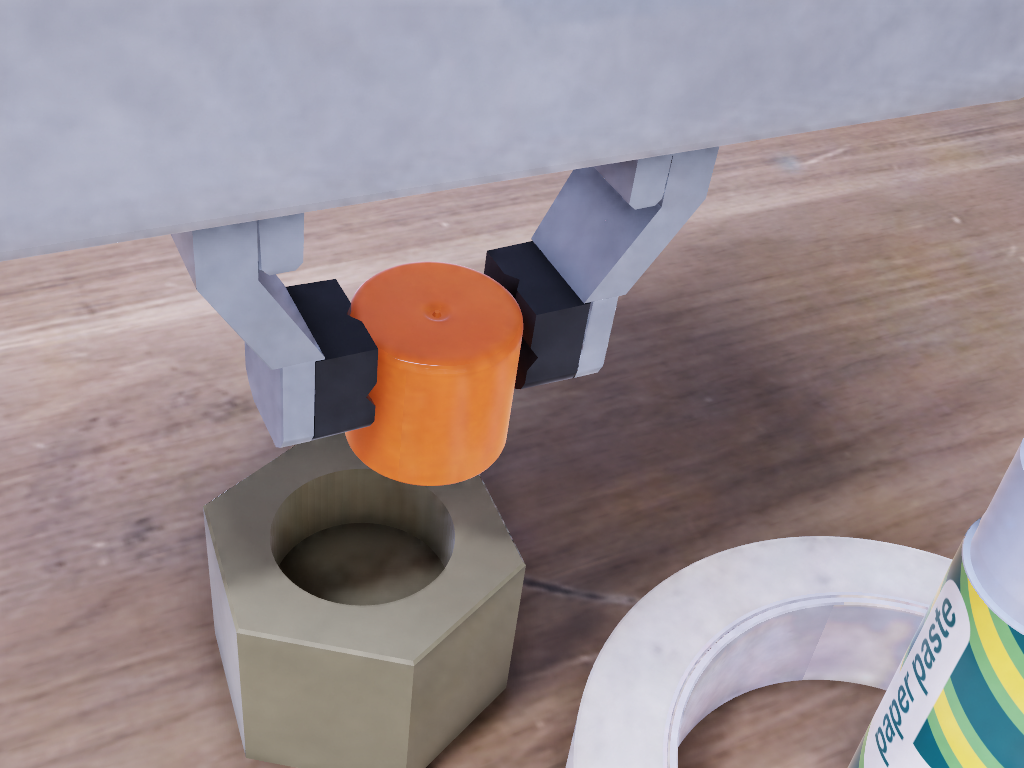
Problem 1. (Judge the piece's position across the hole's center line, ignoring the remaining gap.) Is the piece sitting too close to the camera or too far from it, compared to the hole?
Too far

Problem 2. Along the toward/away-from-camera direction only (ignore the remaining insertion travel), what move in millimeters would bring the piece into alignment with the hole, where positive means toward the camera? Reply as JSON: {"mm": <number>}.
{"mm": 0.6}

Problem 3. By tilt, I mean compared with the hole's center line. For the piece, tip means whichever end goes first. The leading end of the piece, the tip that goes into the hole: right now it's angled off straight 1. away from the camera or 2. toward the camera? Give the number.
1

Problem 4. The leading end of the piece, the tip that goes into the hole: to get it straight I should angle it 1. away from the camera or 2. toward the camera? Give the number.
2

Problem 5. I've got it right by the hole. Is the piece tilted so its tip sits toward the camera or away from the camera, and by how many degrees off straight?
Tip away from the camera, 2°

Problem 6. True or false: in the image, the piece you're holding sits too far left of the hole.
False
